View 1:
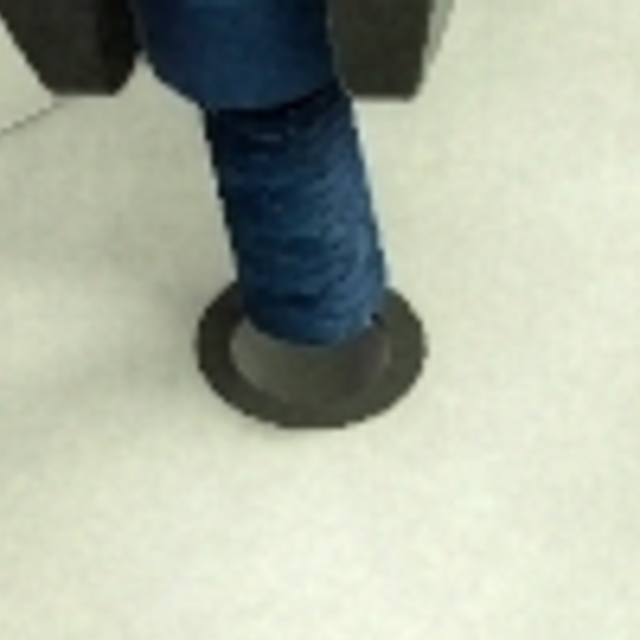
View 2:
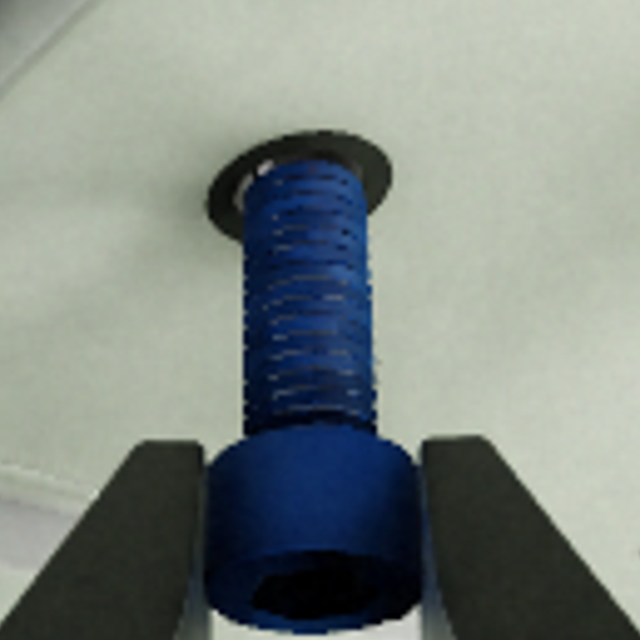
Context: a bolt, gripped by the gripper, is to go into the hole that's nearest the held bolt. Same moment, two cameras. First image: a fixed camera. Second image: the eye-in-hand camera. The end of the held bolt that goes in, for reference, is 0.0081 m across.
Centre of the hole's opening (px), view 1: (310, 345)
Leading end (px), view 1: (317, 299)
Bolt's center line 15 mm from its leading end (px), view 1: (274, 102)
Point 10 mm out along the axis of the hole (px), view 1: (314, 217)
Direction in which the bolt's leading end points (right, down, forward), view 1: [0.15, 0.64, 0.76]
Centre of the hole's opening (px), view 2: (300, 192)
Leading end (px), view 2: (305, 197)
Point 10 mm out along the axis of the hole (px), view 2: (331, 314)
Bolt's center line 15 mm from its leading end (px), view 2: (309, 396)
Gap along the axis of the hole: 1.8 mm
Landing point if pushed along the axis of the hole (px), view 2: (299, 175)
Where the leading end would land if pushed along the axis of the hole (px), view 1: (317, 322)
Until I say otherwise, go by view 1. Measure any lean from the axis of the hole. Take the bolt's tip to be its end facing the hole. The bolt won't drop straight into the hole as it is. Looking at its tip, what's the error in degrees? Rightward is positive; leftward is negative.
+10°
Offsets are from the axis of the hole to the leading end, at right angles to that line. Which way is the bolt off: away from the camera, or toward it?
away
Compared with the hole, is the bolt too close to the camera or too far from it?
Too far
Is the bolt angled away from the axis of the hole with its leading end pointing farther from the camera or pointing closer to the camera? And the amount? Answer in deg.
1° closer
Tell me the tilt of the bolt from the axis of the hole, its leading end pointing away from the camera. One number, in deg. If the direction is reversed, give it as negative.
-1
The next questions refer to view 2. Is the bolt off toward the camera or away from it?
toward
